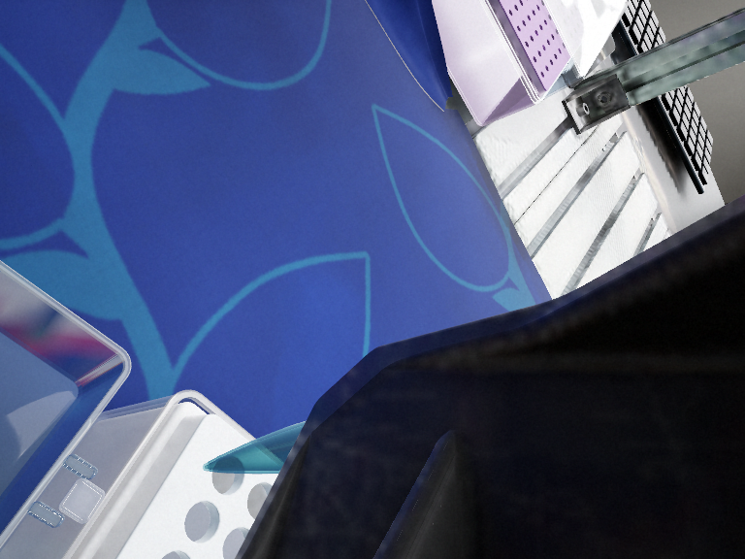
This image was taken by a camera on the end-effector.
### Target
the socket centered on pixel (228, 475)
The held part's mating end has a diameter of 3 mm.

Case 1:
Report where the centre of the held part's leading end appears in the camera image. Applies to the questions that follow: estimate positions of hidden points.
(206, 467)

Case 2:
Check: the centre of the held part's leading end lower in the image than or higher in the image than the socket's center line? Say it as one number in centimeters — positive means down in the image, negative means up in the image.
-0.17

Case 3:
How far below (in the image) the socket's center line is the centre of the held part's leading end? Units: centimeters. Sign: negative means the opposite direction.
-0.17

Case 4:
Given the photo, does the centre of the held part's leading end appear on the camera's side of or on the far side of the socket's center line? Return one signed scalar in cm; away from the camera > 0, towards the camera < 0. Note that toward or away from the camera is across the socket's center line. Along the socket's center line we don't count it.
-0.94

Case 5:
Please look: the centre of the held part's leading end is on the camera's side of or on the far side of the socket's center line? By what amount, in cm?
Camera's side, 0.94 cm

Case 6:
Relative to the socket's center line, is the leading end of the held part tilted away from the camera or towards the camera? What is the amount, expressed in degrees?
Away, 13°

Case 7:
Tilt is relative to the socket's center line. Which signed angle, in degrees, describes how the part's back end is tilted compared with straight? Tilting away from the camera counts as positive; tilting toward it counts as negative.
-13°

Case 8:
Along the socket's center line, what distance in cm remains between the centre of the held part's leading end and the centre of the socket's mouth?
0.66 cm

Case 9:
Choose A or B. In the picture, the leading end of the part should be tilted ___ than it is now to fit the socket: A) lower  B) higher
B

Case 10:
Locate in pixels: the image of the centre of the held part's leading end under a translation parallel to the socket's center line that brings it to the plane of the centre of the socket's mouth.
(188, 467)

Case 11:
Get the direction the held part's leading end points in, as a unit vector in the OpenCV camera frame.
[-0.53, 0.30, 0.79]
